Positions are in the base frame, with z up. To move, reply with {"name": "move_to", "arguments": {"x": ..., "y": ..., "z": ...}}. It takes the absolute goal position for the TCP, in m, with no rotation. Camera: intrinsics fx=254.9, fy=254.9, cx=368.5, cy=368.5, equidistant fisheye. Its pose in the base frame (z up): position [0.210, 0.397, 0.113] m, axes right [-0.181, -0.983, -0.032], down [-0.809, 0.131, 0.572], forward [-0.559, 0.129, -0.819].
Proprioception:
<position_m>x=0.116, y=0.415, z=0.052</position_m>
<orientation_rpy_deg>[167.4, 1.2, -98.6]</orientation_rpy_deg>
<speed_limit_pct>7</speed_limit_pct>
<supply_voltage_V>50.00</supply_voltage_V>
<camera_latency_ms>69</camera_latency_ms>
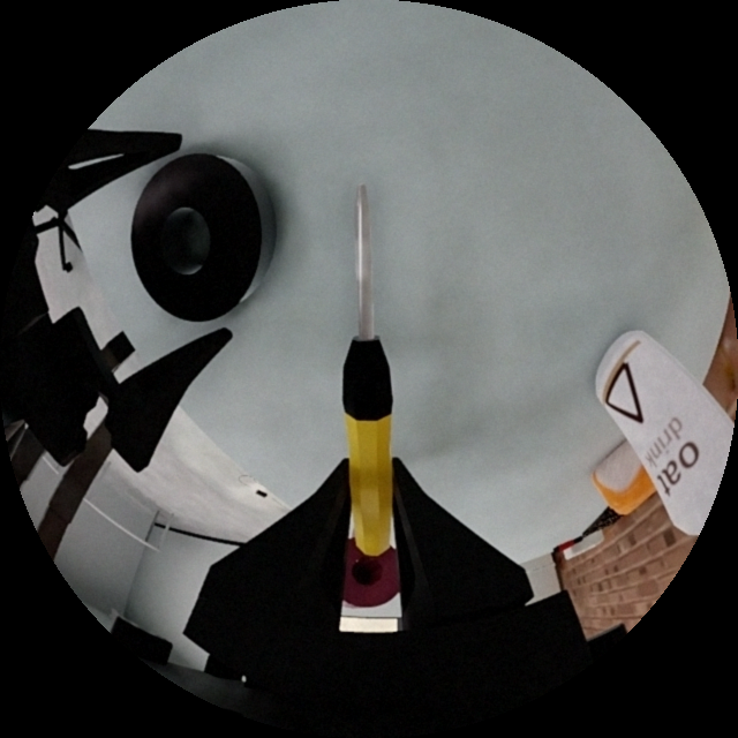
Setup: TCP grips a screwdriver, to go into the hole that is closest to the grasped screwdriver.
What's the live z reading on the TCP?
0.052
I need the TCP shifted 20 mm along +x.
{"name": "move_to", "arguments": {"x": 0.136, "y": 0.415, "z": 0.052}}
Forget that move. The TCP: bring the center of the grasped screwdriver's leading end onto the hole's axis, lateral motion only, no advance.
{"name": "move_to", "arguments": {"x": 0.116, "y": 0.414, "z": 0.064}}
